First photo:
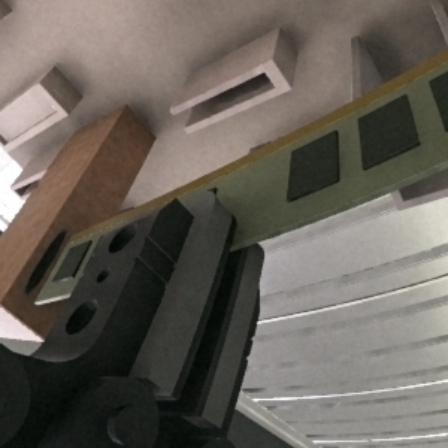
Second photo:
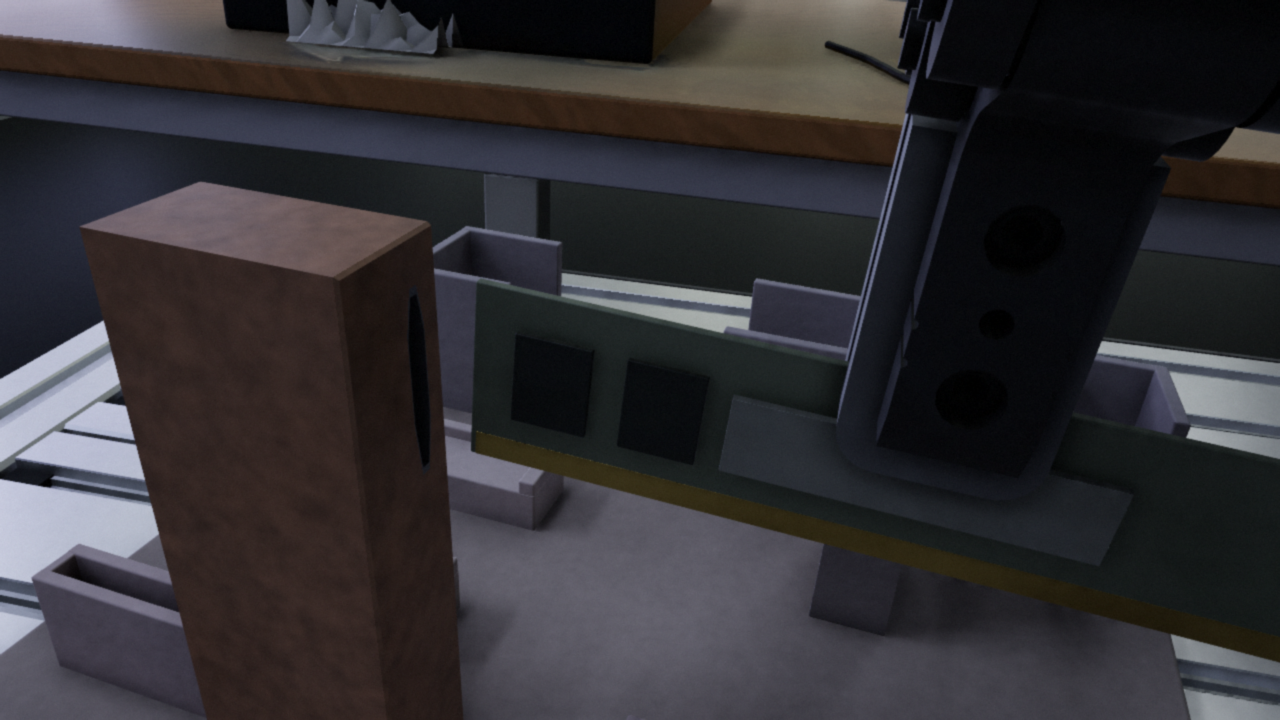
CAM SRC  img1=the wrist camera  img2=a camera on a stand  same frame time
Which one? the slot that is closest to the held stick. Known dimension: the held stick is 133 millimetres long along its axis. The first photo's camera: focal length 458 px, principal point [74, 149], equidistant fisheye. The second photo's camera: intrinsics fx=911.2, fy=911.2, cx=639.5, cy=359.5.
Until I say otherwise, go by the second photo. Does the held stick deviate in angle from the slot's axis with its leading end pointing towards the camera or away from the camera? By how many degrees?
towards, 6°
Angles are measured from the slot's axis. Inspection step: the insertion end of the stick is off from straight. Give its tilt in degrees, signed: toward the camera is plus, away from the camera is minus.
6°
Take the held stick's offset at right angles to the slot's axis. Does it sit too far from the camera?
No.
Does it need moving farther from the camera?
Yes.
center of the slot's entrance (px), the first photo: [46, 260]
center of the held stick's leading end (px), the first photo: [55, 269]
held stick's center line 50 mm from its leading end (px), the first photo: [183, 221]
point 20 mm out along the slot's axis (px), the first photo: [86, 253]
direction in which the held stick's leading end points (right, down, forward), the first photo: [-0.57, 0.39, 0.72]
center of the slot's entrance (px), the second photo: [420, 384]
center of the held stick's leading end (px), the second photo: [474, 368]
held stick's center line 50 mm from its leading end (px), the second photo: [864, 463]
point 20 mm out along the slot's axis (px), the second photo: [558, 416]
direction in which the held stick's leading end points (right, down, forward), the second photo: [-0.96, -0.23, 0.16]
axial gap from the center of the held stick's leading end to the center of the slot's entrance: 8.3 mm
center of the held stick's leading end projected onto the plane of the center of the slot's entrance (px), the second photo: [417, 356]
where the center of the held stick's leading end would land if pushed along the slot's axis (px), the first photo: [39, 271]
